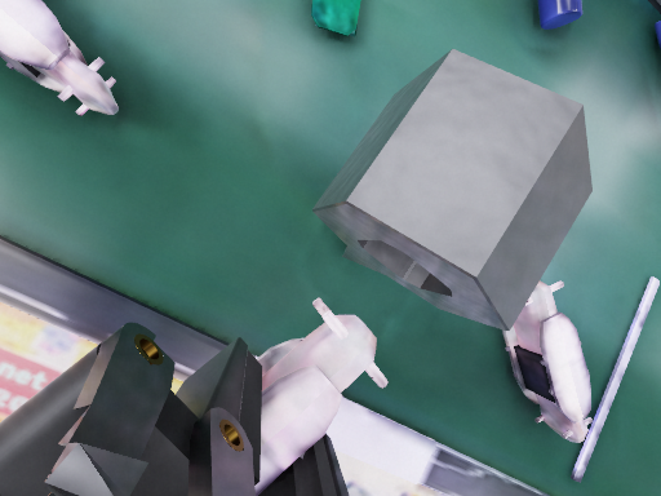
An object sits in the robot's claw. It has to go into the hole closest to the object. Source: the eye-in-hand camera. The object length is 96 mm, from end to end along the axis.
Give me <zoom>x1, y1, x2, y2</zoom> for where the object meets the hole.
<zoom>220, 186, 530, 496</zoom>
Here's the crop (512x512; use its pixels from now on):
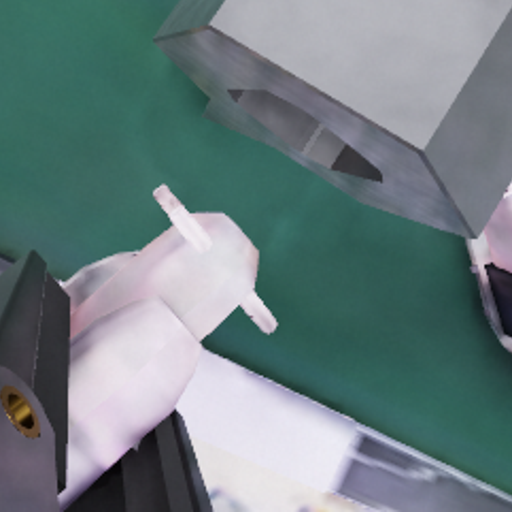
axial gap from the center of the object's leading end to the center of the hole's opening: 23.9 mm
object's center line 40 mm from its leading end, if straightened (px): x=126, y=405

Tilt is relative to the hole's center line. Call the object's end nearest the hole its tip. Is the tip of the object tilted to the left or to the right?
The tip is tilted to the right.

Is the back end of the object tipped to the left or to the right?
left
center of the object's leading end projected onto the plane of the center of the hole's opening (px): x=303, y=135
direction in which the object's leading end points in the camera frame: [0.77, -0.63, 0.11]
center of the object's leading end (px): x=240, y=231
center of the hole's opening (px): x=301, y=133
